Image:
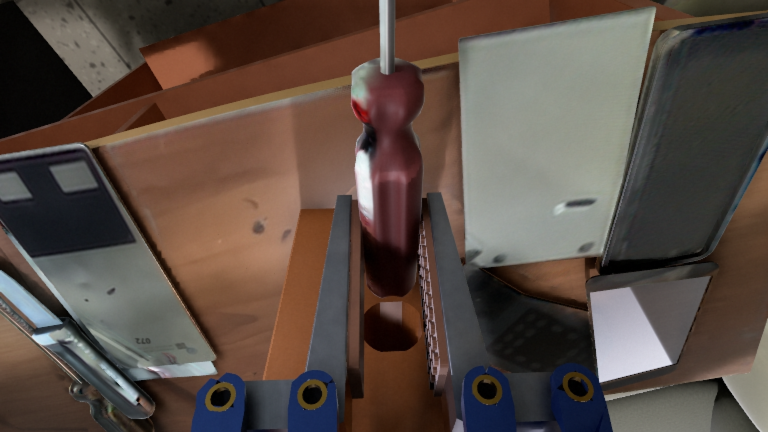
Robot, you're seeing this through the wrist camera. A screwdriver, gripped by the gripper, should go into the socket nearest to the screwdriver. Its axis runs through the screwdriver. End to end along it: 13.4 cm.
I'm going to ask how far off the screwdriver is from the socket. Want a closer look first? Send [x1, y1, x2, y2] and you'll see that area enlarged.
[230, 42, 620, 432]
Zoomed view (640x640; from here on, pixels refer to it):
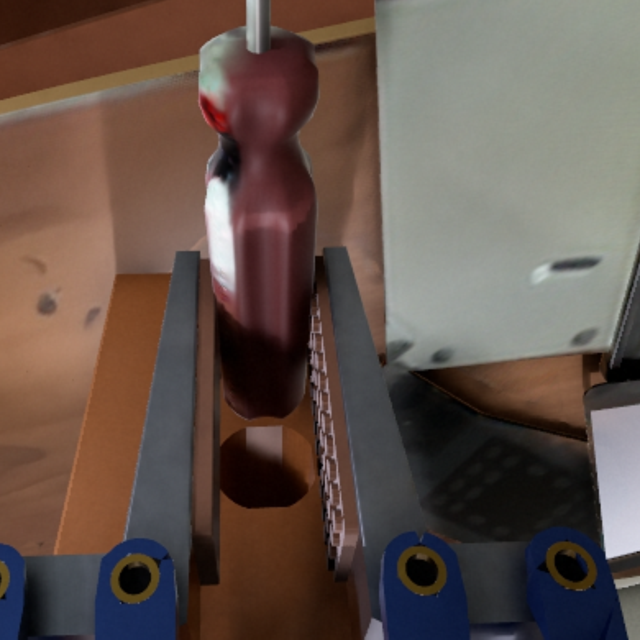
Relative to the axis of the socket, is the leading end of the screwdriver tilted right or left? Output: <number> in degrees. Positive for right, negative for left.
+1
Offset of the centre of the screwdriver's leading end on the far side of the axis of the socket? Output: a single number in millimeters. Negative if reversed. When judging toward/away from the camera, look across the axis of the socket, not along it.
+12
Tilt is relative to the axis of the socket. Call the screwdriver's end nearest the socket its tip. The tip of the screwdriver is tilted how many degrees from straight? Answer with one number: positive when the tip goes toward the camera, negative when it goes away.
-12°
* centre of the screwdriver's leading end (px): [264, 387]
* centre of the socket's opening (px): [266, 464]
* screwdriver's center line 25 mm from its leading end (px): [263, 317]
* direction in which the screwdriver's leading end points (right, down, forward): [0.02, 0.66, 0.75]
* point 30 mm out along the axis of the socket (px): [267, 363]
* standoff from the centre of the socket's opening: 11 mm
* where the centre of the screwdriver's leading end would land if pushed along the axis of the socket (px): [264, 422]
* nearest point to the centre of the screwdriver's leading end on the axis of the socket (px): [266, 429]
